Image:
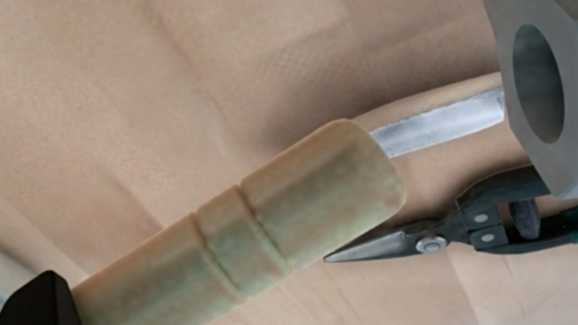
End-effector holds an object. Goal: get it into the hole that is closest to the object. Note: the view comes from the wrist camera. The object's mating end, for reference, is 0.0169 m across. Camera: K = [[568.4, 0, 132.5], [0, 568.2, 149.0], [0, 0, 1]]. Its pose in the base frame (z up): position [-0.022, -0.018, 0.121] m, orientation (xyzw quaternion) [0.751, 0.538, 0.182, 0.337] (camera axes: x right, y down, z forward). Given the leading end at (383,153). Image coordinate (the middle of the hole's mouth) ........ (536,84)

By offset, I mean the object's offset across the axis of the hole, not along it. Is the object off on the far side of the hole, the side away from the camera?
No
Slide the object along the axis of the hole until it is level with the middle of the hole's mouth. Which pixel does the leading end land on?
(560,122)
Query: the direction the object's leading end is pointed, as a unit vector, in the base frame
[-0.25, 0.92, -0.30]
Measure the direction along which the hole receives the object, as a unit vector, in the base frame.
[0.00, 1.00, 0.00]
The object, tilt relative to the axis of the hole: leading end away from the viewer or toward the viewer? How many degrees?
away, 2°
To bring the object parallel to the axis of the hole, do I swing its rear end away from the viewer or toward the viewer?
away
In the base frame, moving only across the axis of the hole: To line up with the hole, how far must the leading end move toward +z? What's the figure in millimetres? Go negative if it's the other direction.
-8.2
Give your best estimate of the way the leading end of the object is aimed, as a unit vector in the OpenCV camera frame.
[0.80, -0.56, -0.23]
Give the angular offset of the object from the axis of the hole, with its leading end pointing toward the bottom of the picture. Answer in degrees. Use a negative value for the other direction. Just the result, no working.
-23
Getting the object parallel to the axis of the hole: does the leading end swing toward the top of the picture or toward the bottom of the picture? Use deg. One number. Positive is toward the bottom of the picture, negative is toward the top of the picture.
23
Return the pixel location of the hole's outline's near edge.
(560,77)
